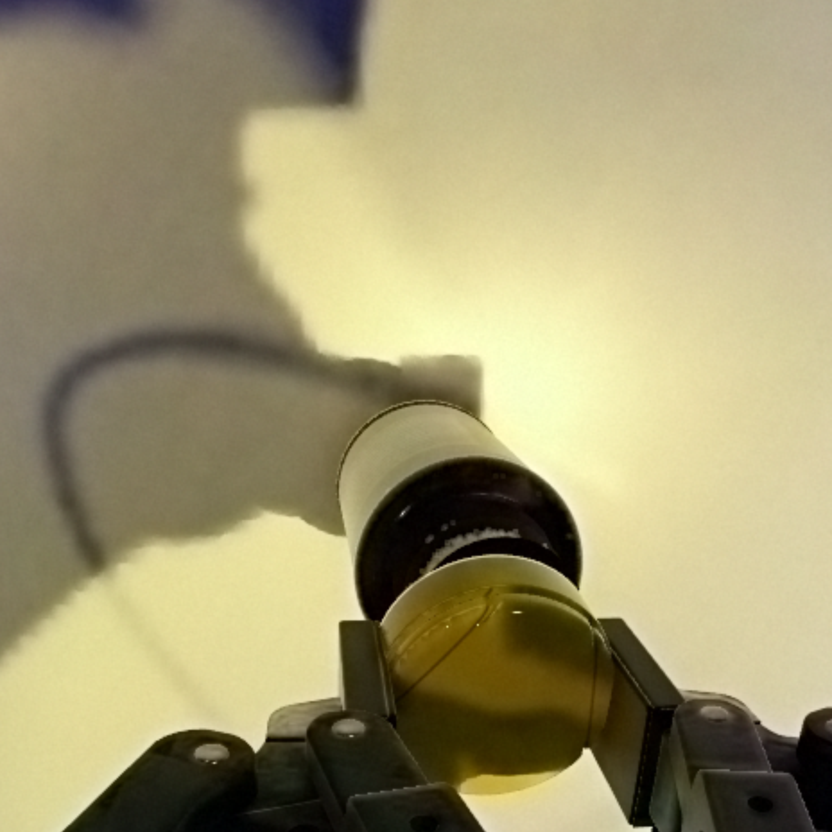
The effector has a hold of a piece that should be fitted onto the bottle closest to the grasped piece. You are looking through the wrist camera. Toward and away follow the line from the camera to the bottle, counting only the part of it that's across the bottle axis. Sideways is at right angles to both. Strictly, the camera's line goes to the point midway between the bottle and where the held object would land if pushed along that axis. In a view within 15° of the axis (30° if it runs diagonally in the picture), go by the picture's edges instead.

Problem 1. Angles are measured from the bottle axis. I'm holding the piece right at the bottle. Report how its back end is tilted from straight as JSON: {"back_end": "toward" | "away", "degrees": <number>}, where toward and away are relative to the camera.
{"back_end": "away", "degrees": 9}
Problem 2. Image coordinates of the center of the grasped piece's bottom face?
[485, 655]
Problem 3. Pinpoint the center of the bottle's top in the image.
[498, 621]
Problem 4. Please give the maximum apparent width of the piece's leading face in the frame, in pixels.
226 px
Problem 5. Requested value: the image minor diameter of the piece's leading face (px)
183 px
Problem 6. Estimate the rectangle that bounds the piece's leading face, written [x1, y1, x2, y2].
[372, 554, 594, 742]
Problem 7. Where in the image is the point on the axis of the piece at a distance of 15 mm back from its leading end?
[501, 706]
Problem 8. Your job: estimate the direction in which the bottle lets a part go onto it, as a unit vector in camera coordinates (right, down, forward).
[-0.05, -0.34, 0.94]
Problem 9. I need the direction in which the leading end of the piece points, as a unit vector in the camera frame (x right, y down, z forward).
[-0.05, -0.49, 0.87]
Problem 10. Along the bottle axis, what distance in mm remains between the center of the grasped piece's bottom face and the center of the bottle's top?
10.8 mm
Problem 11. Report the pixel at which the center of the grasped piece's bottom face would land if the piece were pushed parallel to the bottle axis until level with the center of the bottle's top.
[474, 631]
